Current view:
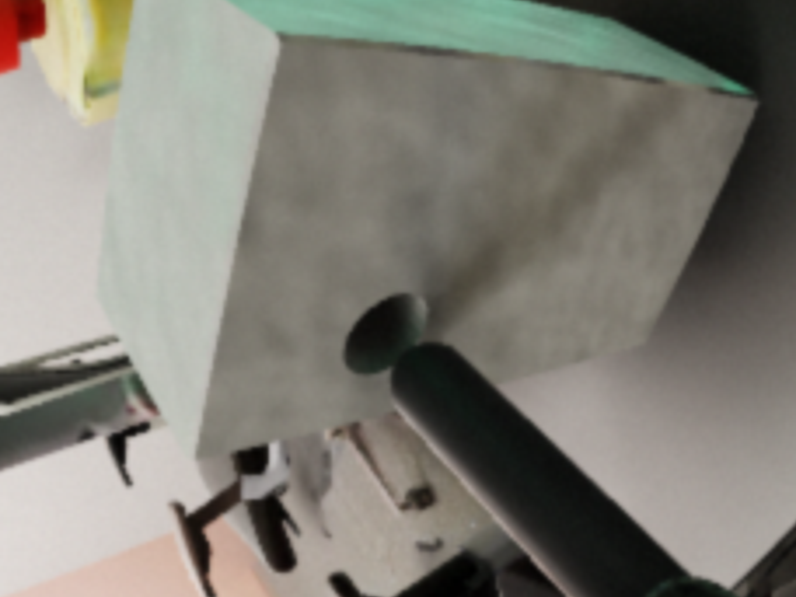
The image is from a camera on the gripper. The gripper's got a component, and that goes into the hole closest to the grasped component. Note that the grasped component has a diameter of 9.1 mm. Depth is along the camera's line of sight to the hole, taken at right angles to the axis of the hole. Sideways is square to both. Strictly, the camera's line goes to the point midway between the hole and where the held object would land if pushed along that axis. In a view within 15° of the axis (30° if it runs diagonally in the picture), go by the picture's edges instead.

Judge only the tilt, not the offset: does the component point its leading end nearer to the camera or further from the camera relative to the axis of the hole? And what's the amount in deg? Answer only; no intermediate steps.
Further, 4°
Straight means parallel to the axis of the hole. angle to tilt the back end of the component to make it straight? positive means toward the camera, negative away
-4°
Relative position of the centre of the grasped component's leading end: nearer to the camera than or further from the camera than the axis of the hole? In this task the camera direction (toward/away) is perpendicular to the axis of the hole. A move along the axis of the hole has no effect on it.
Further
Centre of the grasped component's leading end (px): x=415, y=367
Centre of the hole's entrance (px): x=386, y=335
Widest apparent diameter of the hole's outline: 101 px
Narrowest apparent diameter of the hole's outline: 59 px
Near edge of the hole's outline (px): x=364, y=312
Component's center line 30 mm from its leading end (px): x=596, y=554
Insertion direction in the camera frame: [-0.53, -0.55, 0.65]
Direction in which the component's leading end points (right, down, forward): [-0.50, -0.50, 0.71]
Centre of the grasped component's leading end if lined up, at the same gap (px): x=399, y=349
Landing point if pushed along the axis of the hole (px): x=402, y=354
